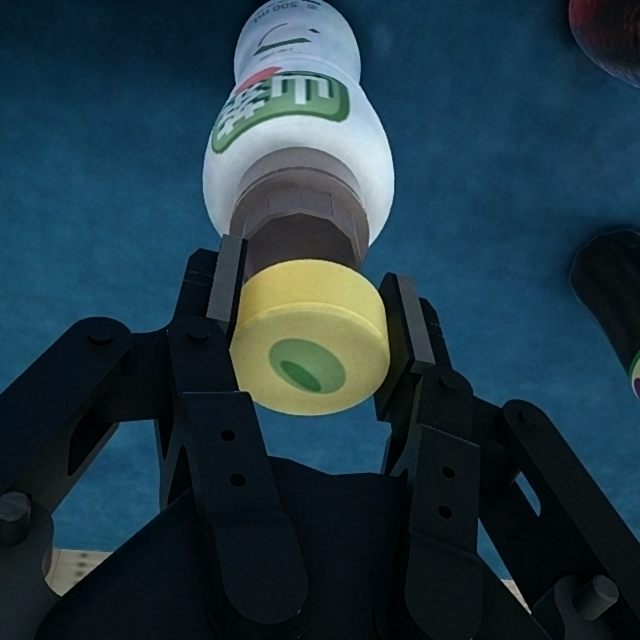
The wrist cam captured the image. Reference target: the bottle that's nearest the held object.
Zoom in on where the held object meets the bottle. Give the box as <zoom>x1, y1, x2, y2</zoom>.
<zoom>200, 140, 460, 400</zoom>
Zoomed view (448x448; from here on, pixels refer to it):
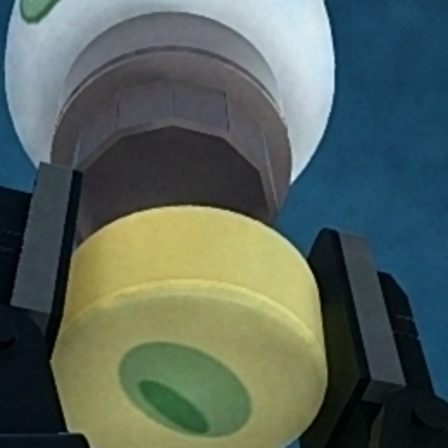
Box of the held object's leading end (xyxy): [56, 201, 318, 391]
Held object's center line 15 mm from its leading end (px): (186, 376)
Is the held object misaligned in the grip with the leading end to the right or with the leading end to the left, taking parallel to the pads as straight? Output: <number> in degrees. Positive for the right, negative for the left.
0
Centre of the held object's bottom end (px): (187, 304)
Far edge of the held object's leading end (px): (189, 391)
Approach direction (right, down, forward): [-0.03, -0.59, 0.81]
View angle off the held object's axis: 44°
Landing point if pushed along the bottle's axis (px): (185, 245)
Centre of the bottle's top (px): (171, 213)
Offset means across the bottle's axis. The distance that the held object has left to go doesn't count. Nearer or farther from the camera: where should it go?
nearer
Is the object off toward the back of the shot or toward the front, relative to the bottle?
Toward the back
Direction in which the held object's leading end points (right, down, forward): [0.00, -0.69, 0.72]
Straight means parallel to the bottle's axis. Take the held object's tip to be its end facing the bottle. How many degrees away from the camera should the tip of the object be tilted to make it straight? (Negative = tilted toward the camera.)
8°
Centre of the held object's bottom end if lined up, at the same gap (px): (172, 271)
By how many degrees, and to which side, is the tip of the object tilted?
2° to the right
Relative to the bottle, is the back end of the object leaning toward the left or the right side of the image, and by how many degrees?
Toward the left side, 2 degrees
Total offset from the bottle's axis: 6.4 mm
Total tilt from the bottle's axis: 8°
